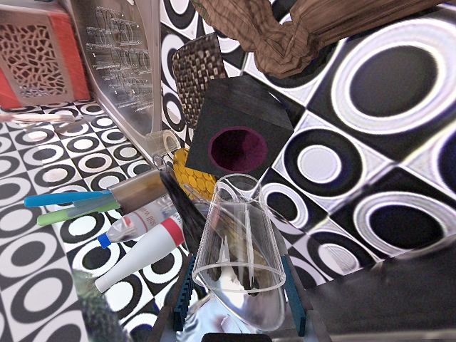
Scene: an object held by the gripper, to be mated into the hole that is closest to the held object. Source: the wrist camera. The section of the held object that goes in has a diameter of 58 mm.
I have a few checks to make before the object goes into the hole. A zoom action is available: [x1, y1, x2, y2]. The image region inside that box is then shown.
[100, 50, 370, 320]
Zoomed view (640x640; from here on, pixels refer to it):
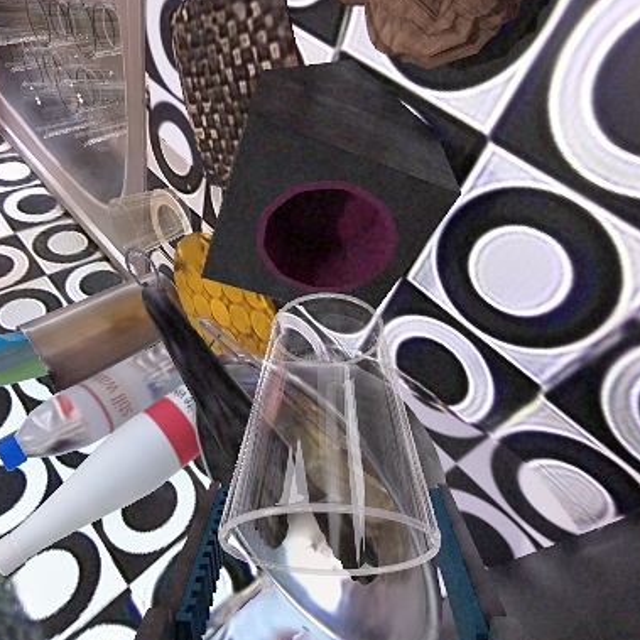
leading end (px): x=327, y=331
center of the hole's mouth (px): x=325, y=242
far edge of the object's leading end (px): x=327, y=364
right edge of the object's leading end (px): x=383, y=331
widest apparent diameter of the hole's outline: 125 px
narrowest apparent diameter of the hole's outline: 98 px
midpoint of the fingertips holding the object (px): x=327, y=504
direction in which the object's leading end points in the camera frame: [0.04, -0.70, 0.71]
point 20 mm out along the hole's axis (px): x=325, y=271
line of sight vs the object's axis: 50 deg
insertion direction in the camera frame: [0.04, -0.69, 0.72]
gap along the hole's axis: 31.9 mm
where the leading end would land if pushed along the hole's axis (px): x=327, y=284
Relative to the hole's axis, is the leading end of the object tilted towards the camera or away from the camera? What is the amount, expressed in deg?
0 deg
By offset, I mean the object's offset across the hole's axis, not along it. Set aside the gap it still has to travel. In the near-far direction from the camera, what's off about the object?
It's too far from the camera.
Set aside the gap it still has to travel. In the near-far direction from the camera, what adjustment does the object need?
Move it nearer the camera.
